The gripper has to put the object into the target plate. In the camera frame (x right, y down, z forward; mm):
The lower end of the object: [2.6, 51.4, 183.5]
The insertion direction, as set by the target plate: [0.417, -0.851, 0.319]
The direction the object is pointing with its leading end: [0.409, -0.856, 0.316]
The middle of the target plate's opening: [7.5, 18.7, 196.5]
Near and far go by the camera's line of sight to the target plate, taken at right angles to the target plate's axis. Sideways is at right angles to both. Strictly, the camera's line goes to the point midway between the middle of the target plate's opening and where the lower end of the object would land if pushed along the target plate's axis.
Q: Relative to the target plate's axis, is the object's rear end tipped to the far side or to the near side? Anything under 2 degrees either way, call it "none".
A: none
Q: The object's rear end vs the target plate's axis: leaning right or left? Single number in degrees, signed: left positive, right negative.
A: -0.6
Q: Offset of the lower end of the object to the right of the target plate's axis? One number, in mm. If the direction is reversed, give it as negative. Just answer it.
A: +10.2
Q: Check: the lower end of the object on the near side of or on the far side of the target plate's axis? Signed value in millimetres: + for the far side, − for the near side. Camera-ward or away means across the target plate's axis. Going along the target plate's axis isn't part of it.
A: -1.2
